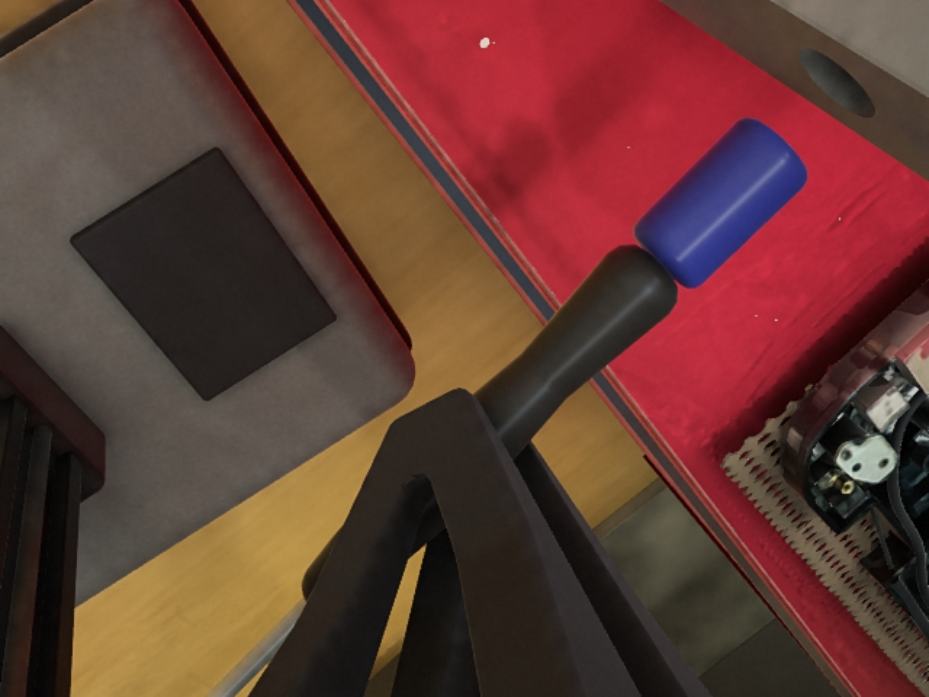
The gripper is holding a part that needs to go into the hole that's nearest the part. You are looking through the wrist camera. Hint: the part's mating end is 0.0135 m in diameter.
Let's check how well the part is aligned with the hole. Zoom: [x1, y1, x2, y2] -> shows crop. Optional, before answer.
[559, 30, 929, 400]
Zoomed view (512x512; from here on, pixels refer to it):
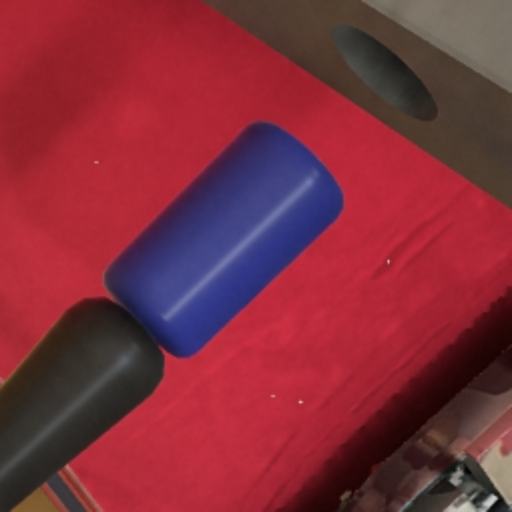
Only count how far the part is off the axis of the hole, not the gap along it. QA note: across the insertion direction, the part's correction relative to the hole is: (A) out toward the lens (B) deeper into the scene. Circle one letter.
B
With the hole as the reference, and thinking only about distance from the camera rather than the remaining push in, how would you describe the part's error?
Closer to the camera than the target
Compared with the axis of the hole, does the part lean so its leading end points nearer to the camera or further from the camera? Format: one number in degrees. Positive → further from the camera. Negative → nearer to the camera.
0
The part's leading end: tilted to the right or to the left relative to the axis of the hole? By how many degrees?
1° right
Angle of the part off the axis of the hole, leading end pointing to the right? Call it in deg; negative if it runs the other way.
1
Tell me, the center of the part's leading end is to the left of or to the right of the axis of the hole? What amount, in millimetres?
0.3 mm right
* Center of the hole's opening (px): [383, 73]
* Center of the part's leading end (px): [304, 158]
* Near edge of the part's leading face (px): [314, 147]
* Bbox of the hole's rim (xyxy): [331, 24, 437, 121]
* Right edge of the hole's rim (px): [434, 119]
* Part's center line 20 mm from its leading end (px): [164, 298]
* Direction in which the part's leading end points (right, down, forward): [0.69, -0.71, -0.14]
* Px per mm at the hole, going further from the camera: 2.9
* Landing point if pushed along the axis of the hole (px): [393, 67]
